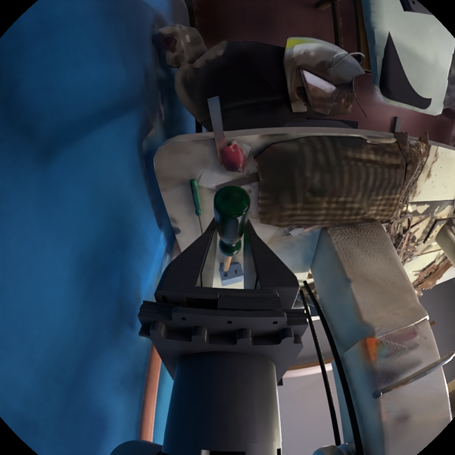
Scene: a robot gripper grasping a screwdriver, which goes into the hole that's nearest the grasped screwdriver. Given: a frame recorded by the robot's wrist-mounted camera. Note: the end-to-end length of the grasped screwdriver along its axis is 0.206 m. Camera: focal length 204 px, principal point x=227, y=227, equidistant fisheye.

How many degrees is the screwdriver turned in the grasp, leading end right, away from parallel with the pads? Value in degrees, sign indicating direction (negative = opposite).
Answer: -0.8

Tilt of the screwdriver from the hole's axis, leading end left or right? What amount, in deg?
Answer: left, 0.2 degrees

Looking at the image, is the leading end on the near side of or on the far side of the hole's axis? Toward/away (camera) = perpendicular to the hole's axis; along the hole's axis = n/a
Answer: far side

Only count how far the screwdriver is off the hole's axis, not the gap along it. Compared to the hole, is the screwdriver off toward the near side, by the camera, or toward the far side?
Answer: Toward the far side, 6 mm.

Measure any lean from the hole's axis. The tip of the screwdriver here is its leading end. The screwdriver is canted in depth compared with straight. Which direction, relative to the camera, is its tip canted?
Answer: Away from the camera

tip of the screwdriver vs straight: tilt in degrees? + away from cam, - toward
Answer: +5.0°
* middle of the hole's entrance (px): x=225, y=274
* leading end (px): x=225, y=270
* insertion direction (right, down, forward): [-0.02, 0.49, 0.87]
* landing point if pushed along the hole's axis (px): x=225, y=270
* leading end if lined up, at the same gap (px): x=225, y=274
